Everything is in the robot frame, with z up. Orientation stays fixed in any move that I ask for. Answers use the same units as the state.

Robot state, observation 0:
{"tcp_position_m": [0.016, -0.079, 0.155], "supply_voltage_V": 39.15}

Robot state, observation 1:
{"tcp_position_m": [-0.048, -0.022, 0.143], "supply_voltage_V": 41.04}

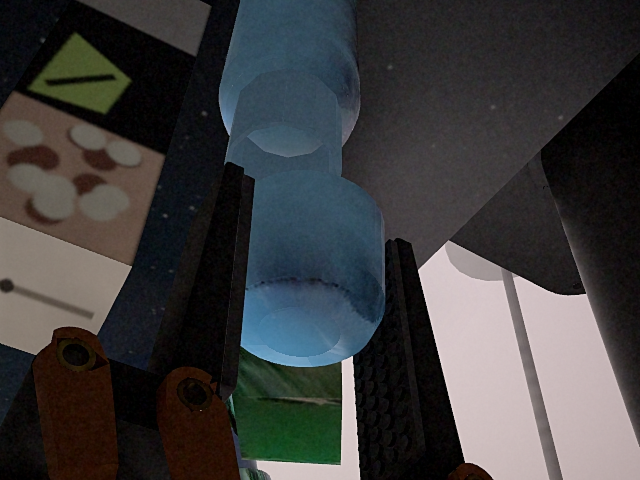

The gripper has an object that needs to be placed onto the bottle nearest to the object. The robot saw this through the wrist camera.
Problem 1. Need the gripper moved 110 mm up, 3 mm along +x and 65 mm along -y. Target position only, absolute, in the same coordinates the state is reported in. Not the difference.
[-0.045, -0.087, 0.253]
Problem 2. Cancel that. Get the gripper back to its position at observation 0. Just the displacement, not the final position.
[0.064, -0.057, 0.012]
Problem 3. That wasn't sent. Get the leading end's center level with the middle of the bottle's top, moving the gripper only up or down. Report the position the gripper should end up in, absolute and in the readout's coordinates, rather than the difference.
[-0.048, -0.022, 0.117]
